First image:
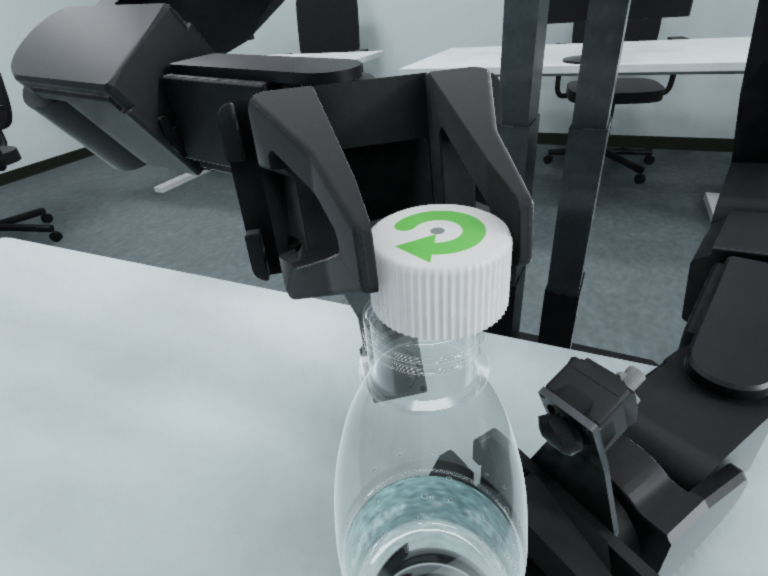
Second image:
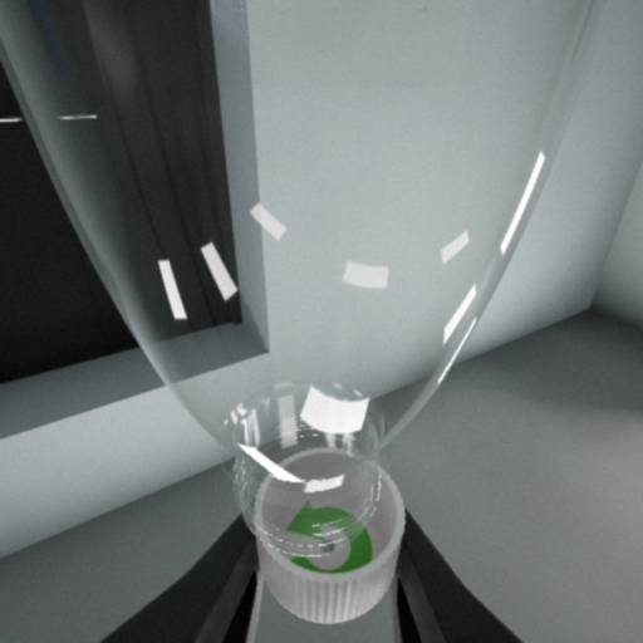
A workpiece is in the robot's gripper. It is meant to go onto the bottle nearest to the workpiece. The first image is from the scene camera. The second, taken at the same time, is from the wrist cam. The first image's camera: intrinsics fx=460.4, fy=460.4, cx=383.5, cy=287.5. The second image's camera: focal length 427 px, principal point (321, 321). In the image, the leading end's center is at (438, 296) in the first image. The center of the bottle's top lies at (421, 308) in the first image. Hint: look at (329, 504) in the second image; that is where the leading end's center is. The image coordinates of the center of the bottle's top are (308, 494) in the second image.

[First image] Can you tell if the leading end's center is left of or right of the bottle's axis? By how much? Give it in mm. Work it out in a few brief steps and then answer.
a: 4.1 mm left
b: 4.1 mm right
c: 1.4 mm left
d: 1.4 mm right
Leading end at (438, 296), bottle at (421, 308)
Gap along the axis ≈ 2.0 mm
Pushed straight on, it lands at (438, 303)
Its miss has a component of 17.7 px right
Scale that way ≈ 4.3 px/mm
Offset = 17.7 / 4.3 = 4.1 mm
Answer: b

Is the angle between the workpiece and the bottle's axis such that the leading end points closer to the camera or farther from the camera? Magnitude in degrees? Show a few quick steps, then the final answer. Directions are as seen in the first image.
If it were straight, the workpiece would be seen about 56° from end-on
It's seen about 55° from end-on
Its tail end leans 56 - 55 = 1° closer to the camera, so its leading end points farther from the camera
Answer: 1 degree farther

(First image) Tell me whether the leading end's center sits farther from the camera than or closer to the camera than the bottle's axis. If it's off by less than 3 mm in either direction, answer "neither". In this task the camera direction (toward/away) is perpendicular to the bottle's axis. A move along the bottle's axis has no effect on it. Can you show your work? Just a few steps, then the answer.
The first image: leading end at (438, 296), bottle at (421, 308)
The second image: leading end at (329, 504), bottle at (308, 494)
Let g be the gap along the axis, d the offset away from the first image's camera, and s the offset to the right in the first image
s ≈ 4.1 mm
In the first image it looks 2.8 mm out along the axis: 0.82 g + 0.58 d - 0.01 s = 2.8
In the second image it looks 2.2 mm out along the axis: 0.61 g + 0.78 d - 0.15 s = 2.2
Solving: g = 2.0 mm, d = 2.0 mm
Answer: neither
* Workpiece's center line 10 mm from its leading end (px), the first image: (438, 259)
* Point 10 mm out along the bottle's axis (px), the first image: (419, 271)
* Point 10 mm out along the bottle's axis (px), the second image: (308, 524)
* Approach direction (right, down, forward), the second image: [0.00, -0.87, -0.50]
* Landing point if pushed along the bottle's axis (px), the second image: (329, 498)
